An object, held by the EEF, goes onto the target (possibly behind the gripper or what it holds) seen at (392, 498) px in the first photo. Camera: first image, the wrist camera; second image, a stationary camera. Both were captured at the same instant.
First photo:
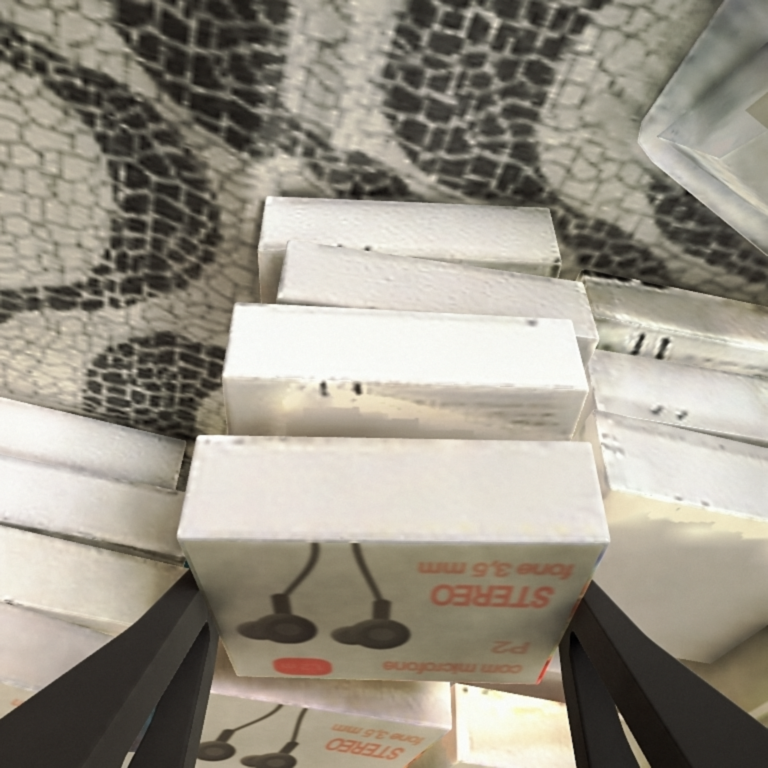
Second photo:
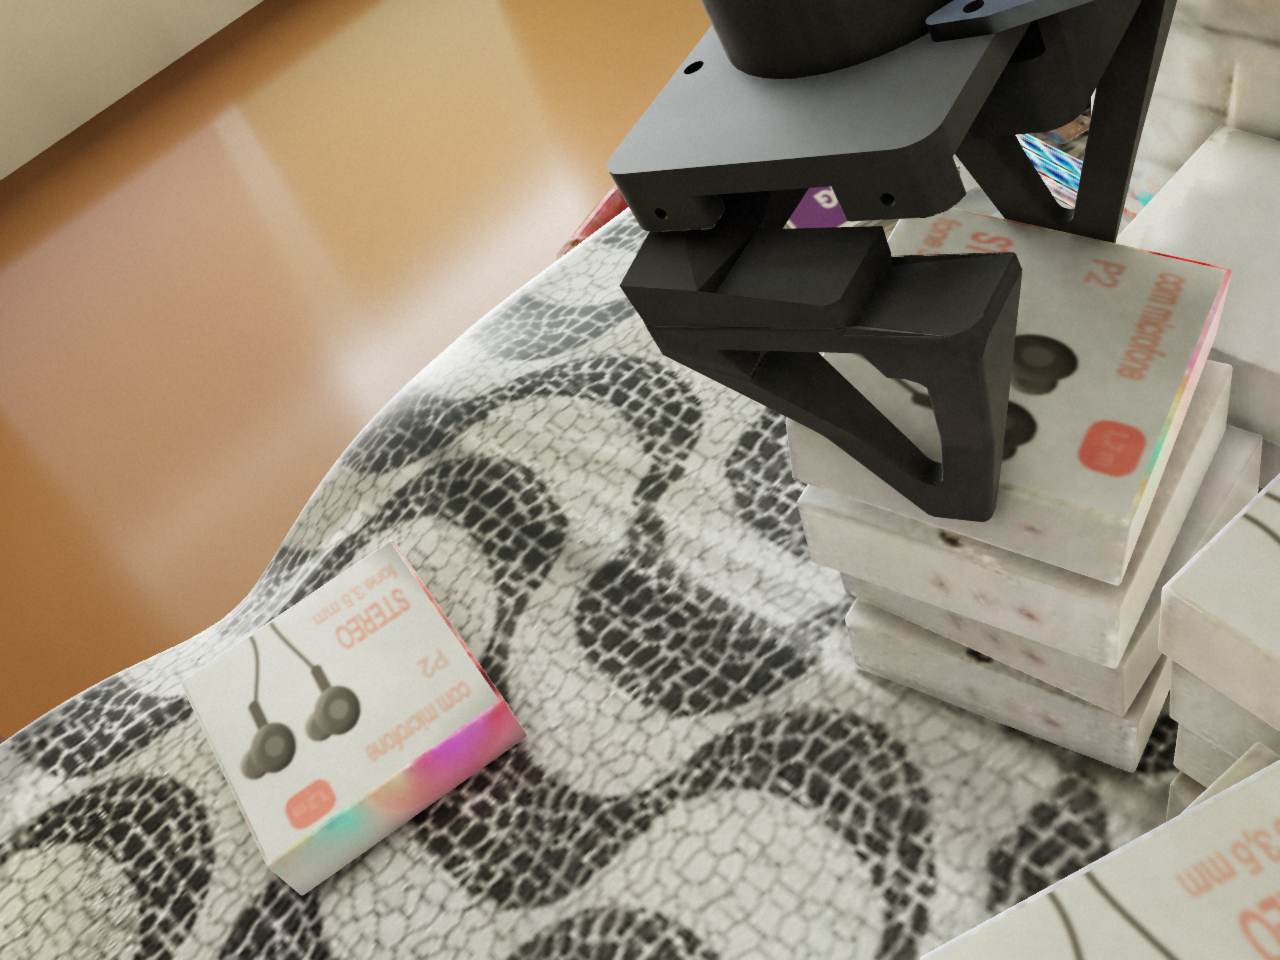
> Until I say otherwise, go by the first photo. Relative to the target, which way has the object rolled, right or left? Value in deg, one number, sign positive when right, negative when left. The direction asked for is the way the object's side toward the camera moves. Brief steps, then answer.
Across its leading end, its midline runs from (224, 524) to (556, 532)
Matched to the target, that would run from (223, 520) to (554, 537)
So it's rolled about 3° left
So: -3
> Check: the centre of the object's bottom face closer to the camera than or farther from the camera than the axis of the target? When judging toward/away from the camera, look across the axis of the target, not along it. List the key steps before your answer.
The first photo: leading end at (390, 528), target at (392, 498)
The second photo: leading end at (1005, 408), target at (1012, 433)
Let g be the gap along the axis, d the offset away from the first photo's camera, and s the offset to the right in the first photo
s ≈ -0.6 mm
In the first photo it looks 6.7 mm out along the axis: 0.81 g + 0.59 d = 6.7
In the second photo it looks -1.2 mm across the axis (right is positive): 0.93 d + 0.36 s = -1.2
Solving: g = 9.0 mm, d = -1.1 mm
So: closer
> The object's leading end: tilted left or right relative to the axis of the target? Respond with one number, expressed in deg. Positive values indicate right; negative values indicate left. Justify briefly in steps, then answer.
Leading end at (390, 528)
20 mm back along its center line: (388, 614)
If it were straight, that would be at (390, 610)
The difference has a component of 2.0 px left
At about 4.8 px/mm, that's 2.0 / 4.8 = 0.4 mm
Its back end leans asin(0.4 / 20) = 1° that way, so its leading end points right
So: 1
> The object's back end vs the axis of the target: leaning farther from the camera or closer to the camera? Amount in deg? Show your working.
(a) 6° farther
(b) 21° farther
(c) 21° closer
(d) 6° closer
If it were straight, the object would be seen about 56° from end-on
It's seen about 62° from end-on
Its back end leans 62 - 56 = 6° farther from the camera, so its leading end points closer to the camera
So: a
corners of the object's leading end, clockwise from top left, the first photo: (194, 429), (591, 438), (532, 600), (246, 593)
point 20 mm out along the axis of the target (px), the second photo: (1008, 374)
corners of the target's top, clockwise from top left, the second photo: (928, 297), (1231, 363), (1117, 604), (796, 502)
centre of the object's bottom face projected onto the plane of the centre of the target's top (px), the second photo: (1006, 434)
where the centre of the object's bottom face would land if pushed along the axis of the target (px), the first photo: (390, 496)
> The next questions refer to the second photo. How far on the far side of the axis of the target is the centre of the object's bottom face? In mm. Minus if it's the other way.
-0.2
